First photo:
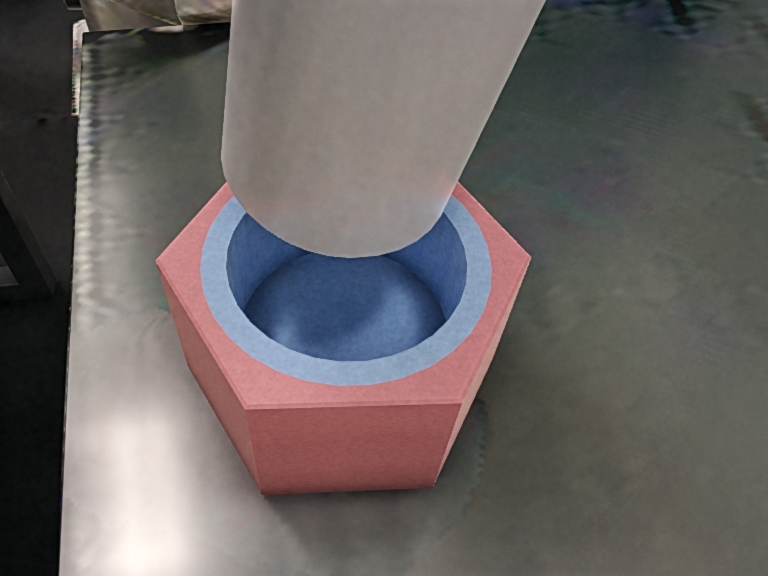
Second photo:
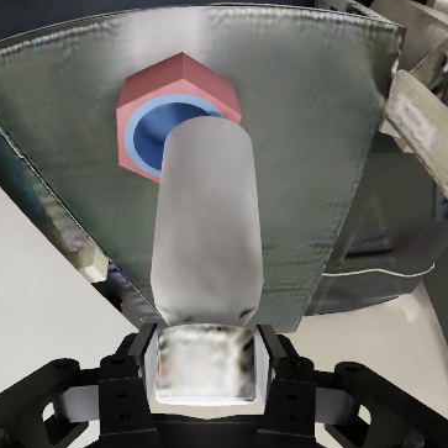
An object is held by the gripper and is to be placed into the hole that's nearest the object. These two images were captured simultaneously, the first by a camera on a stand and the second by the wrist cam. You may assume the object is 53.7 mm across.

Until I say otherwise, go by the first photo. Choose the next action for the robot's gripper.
Swing the object's back end 10° left and 3° away from the camera, pivoting on its leading end. Move the object 3 mm right and 19 mm toward the camera. Then guide it straight in.
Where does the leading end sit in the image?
(336, 171)
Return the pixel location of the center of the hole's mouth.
(348, 257)
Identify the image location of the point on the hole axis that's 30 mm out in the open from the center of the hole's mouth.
(352, 162)
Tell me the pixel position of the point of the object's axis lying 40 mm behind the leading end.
(374, 32)
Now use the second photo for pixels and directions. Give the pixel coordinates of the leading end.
(208, 146)
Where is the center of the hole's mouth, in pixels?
(176, 140)
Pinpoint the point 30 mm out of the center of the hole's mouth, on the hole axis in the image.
(177, 169)
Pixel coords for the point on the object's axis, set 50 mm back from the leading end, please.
(207, 211)
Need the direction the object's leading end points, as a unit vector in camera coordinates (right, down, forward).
[0.00, -0.91, 0.41]
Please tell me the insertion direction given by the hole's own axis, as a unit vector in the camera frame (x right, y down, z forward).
[-0.07, -0.84, 0.54]
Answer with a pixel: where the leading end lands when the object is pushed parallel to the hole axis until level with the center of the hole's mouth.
(207, 139)
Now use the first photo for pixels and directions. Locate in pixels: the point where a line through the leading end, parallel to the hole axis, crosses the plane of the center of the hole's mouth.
(335, 196)
